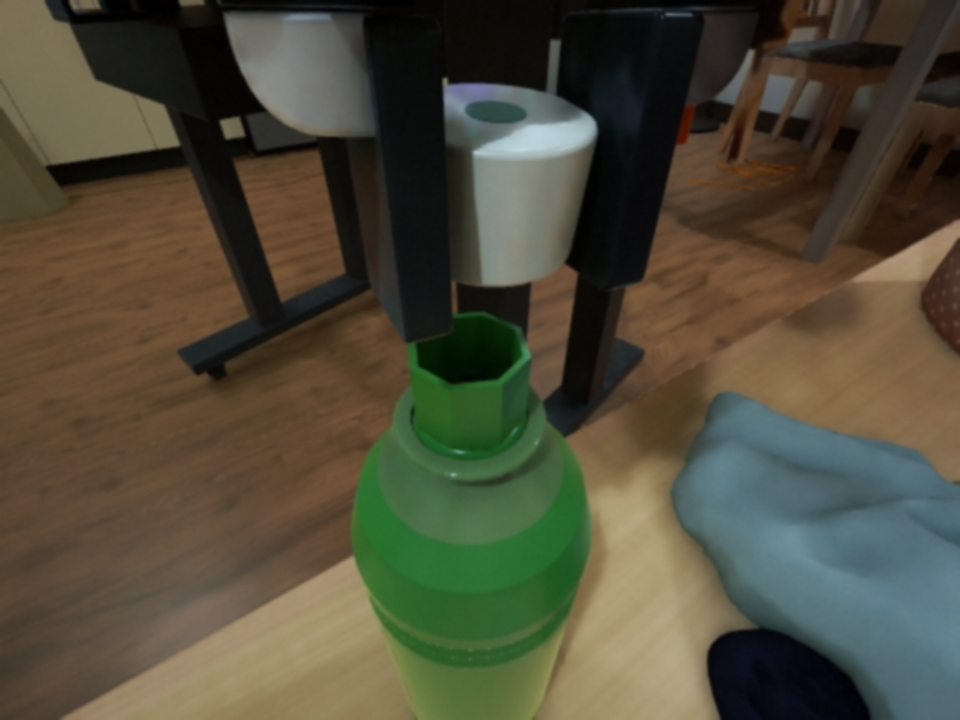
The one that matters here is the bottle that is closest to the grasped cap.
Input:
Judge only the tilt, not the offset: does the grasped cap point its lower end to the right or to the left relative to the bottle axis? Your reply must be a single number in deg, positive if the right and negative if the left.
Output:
-4
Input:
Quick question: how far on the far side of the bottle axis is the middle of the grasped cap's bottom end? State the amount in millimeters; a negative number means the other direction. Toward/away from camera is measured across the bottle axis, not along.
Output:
6.4
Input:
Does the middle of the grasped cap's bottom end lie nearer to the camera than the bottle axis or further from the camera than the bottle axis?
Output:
Further
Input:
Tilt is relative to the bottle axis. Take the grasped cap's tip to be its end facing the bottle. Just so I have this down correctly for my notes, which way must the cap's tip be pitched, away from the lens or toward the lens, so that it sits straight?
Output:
Toward
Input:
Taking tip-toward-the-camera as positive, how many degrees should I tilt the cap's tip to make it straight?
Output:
5 degrees
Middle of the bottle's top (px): (467,346)
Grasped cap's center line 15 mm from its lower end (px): (492,151)
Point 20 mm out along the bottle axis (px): (465,252)
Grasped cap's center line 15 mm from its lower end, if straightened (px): (486,148)
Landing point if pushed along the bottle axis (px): (484,327)
